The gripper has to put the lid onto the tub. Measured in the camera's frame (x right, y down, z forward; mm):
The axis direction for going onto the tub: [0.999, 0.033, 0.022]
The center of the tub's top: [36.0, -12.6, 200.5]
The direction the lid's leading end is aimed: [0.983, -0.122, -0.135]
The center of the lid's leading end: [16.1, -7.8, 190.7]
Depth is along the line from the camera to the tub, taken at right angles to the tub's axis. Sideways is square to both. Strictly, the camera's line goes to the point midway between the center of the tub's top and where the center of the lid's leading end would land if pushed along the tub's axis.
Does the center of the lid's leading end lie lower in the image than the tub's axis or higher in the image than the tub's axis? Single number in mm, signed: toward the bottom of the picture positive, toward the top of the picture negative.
5.0
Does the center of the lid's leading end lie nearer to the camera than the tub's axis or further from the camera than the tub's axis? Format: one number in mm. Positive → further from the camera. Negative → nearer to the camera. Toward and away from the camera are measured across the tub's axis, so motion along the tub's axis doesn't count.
-9.7
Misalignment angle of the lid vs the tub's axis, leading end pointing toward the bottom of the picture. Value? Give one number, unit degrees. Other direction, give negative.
-9
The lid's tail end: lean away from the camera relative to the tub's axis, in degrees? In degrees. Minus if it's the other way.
9
